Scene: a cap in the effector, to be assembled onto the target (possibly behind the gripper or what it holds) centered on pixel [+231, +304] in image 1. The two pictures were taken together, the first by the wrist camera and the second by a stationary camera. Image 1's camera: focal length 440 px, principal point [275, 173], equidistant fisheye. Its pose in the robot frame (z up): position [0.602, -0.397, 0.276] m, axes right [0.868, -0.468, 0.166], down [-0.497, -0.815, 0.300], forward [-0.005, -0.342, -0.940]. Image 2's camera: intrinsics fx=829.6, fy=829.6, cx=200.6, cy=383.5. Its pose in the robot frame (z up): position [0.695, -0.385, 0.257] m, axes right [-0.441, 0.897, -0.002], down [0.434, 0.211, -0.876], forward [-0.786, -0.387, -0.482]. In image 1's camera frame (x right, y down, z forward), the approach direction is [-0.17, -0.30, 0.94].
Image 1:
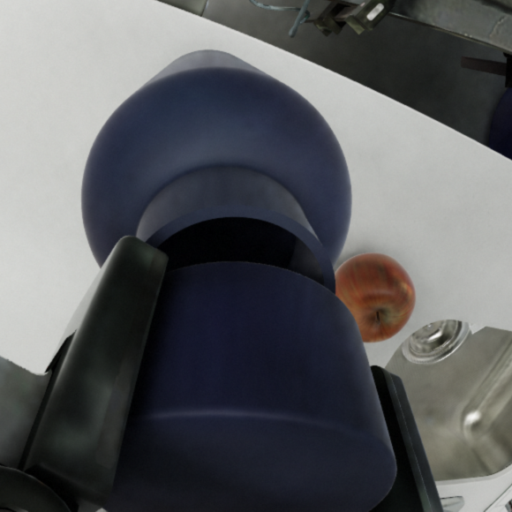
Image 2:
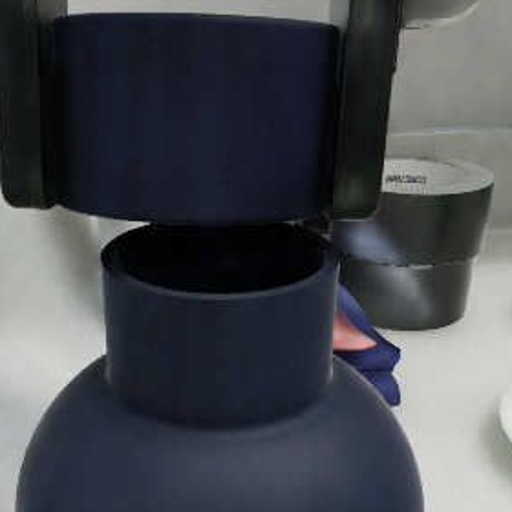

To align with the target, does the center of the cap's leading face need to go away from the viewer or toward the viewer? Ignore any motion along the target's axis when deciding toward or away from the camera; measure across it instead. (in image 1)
toward
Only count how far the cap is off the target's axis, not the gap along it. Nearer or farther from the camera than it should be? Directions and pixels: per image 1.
farther
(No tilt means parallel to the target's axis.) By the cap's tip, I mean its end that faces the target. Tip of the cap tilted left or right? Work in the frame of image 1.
Right
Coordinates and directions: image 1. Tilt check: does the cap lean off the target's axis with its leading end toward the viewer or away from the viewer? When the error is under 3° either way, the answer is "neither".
toward
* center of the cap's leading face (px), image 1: [234, 359]
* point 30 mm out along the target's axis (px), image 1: [254, 445]
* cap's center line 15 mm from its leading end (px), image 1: [233, 433]
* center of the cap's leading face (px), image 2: [192, 204]
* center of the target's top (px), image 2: [219, 251]
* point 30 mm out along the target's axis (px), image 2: [221, 42]
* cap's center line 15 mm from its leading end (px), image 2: [195, 104]
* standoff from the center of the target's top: 5 mm
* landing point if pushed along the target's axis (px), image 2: [192, 238]
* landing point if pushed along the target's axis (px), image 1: [232, 339]
